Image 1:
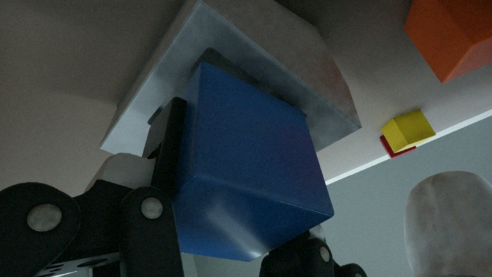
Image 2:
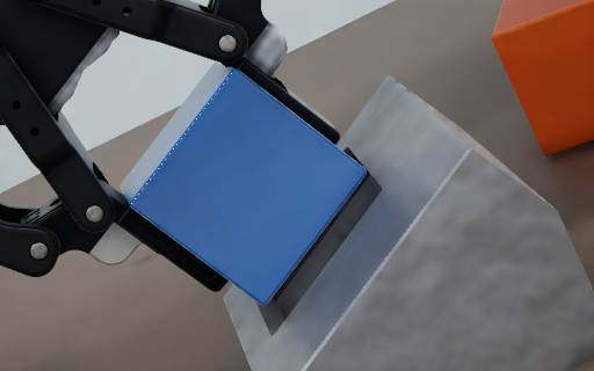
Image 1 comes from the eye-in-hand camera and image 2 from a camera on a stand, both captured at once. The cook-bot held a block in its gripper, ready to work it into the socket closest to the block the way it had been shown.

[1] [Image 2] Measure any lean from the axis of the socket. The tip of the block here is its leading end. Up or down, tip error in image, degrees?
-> Down 3°

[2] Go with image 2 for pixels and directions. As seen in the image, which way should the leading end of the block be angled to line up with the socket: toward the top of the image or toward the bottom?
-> top

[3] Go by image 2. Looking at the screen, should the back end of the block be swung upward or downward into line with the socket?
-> downward

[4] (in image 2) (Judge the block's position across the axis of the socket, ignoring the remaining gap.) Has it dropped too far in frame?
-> No

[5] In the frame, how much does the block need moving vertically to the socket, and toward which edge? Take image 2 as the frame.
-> 0.9 mm, toward the bottom edge

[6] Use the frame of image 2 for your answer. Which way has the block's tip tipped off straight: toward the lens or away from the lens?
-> Toward the lens, by 5°.

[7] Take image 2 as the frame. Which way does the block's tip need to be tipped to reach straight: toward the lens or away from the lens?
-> Away from the lens, by 5°.

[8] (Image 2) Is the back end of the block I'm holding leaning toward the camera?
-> No.
